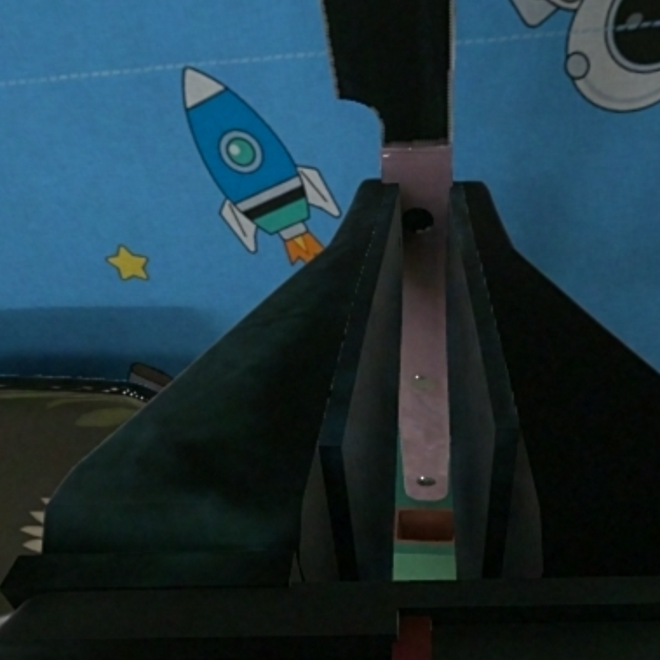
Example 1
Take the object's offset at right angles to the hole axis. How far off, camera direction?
5 mm too far from the camera.

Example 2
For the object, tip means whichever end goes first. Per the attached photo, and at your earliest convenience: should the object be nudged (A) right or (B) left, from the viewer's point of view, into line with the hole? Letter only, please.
B

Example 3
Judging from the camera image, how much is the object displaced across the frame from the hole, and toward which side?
1 mm toward the right

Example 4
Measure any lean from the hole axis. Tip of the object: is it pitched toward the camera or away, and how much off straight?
Away, 8°

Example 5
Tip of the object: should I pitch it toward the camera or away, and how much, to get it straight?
Toward, 8°
